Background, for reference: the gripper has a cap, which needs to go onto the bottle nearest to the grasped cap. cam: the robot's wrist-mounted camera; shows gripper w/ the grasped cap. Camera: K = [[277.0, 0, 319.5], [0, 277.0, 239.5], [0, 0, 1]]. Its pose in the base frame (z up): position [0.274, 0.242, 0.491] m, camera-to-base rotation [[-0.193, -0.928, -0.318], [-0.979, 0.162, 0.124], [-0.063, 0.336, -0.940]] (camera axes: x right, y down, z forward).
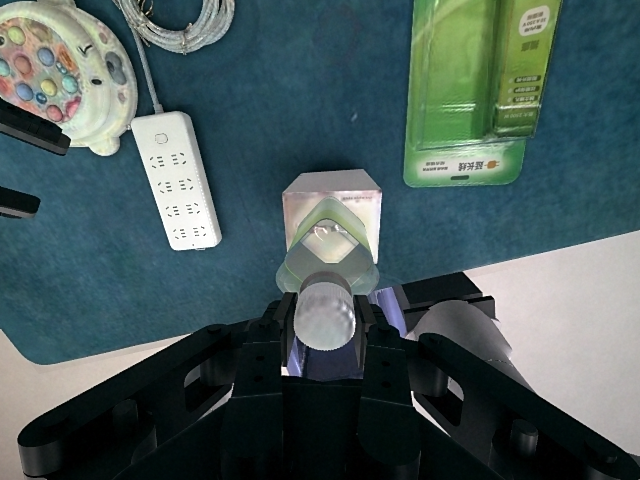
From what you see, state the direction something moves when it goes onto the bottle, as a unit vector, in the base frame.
[0.00, 0.00, -1.00]
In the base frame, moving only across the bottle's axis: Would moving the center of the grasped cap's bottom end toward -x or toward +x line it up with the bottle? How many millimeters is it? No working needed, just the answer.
0.3 mm -x
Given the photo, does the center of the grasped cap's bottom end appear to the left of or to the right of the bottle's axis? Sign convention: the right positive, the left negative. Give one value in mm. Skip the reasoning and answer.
0.4
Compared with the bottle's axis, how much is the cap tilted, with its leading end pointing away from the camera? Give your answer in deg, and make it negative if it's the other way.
-2
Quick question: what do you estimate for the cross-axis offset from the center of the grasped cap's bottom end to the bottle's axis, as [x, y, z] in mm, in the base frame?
[-0.3, 0.5, 0.0]
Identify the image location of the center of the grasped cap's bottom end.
(325, 306)
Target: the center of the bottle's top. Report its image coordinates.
(325, 295)
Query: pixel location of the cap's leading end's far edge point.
(323, 329)
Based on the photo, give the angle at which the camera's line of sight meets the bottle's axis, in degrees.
31
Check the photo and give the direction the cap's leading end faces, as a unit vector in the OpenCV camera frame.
[0.04, -0.36, 0.93]
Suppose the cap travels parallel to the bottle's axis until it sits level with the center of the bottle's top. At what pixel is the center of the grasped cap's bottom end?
(326, 294)
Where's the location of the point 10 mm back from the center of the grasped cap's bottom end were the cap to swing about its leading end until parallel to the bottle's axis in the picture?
(324, 317)
